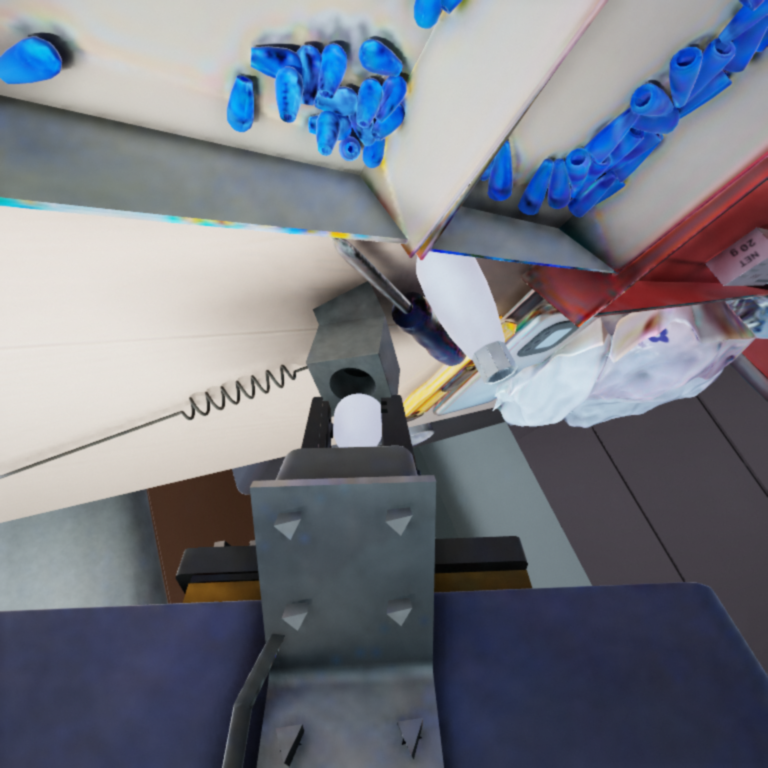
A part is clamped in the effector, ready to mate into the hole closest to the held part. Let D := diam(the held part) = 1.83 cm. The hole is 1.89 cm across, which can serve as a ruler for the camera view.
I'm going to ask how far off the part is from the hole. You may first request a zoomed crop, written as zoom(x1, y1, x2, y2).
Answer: zoom(280, 300, 450, 470)
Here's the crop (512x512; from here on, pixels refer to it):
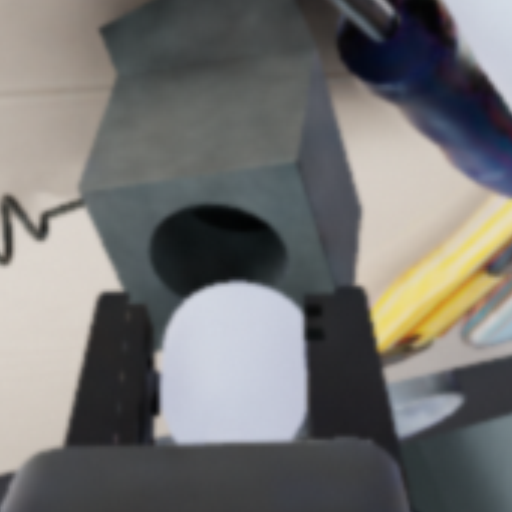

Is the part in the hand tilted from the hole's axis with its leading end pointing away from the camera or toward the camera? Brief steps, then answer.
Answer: If it were straight, the part would be seen about 46° from end-on
It's seen about 37° from end-on
Its back end leans 46 - 37 = 9° toward the camera, so its leading end points away from the camera
So: Away

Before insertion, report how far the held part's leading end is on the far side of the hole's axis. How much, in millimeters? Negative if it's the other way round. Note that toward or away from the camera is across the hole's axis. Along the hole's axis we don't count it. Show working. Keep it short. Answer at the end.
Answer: Leading end at (239, 341), hole at (219, 259)
Gap along the axis ≈ 17.5 mm
Pushed straight in, it lands at (257, 247)
Its miss has a component of 18.3 px toward the camera
Scale that way ≈ 5.54 px/mm
Offset = 18.3 / 5.54 = 3.3 mm
So: -3.3
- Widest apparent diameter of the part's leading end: 149 px
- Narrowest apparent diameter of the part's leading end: 118 px
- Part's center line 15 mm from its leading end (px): (231, 421)
